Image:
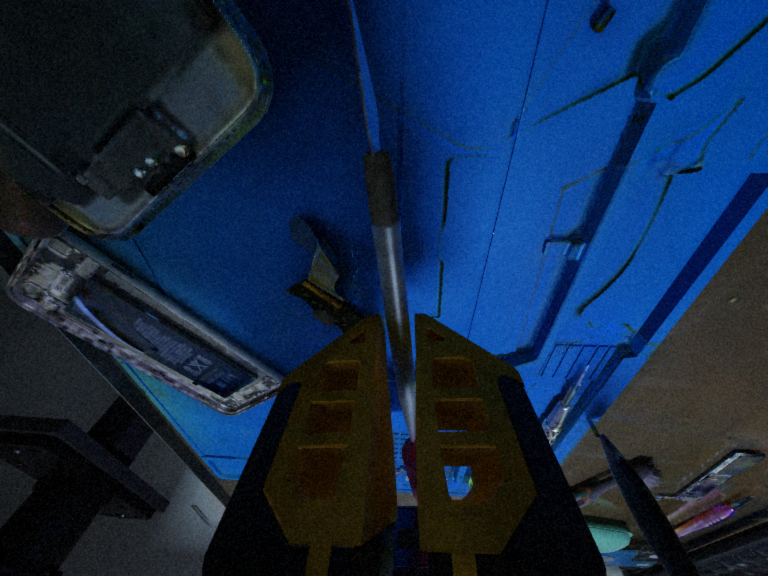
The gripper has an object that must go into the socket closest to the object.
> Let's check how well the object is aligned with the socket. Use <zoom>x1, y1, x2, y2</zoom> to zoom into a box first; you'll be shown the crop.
<zoom>370, 370, 470, 470</zoom>
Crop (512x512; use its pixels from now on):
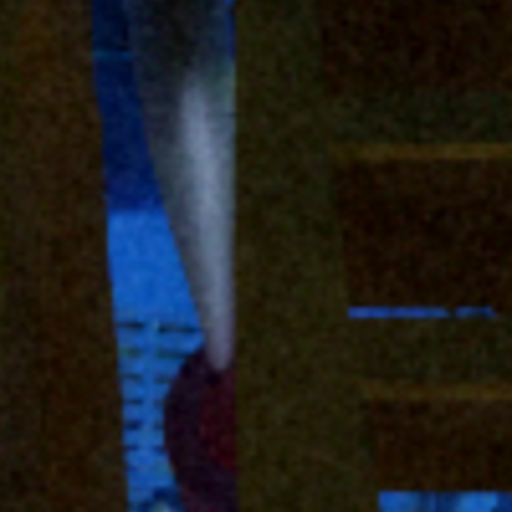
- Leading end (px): [221, 362]
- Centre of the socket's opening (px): [252, 419]
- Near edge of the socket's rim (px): [264, 475]
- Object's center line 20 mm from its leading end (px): [205, 243]
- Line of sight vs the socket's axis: 24°
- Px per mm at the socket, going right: 10.6
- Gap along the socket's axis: 0.0019 m
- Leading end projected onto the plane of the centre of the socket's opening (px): [223, 371]
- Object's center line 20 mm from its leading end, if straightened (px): [195, 251]
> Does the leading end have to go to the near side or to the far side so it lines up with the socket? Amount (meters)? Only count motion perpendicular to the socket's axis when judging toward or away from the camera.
0.0048 m to the near side
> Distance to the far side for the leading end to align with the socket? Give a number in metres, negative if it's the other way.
-0.0048
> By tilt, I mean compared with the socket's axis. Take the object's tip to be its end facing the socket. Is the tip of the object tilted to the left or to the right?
The tip is tilted to the left.
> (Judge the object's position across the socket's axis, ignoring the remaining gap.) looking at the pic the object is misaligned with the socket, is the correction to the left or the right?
to the right
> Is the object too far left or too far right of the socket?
left
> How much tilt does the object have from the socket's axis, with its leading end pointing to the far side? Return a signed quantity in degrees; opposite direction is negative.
-2
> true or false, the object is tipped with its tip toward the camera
true
